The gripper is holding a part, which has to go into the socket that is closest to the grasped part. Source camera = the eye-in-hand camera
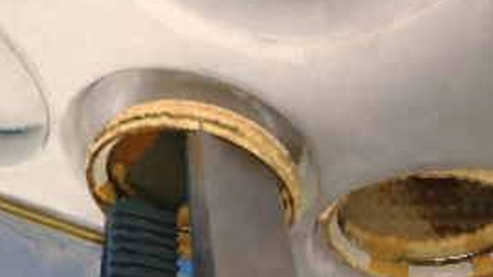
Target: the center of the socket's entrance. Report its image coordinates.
[181, 171]
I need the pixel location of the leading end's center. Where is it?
[193, 176]
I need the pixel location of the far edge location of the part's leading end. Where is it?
[176, 229]
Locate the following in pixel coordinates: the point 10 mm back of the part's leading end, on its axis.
[186, 201]
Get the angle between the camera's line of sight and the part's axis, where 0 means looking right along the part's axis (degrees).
51
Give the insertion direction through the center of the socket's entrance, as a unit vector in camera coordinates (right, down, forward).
[0.25, -0.66, 0.71]
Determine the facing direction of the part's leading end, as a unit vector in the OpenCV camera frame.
[0.23, -0.66, 0.71]
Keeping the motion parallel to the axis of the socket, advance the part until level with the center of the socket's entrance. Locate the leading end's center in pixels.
[195, 167]
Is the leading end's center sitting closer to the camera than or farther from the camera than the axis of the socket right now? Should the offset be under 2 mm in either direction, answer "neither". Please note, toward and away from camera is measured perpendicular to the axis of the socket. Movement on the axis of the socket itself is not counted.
closer
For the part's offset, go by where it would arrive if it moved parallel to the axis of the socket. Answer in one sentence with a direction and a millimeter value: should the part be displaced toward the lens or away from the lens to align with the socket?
It should be displaced 3.7 mm away from the lens.
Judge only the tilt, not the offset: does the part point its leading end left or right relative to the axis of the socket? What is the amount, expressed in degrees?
1 degree left
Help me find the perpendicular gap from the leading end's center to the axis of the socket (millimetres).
5.5
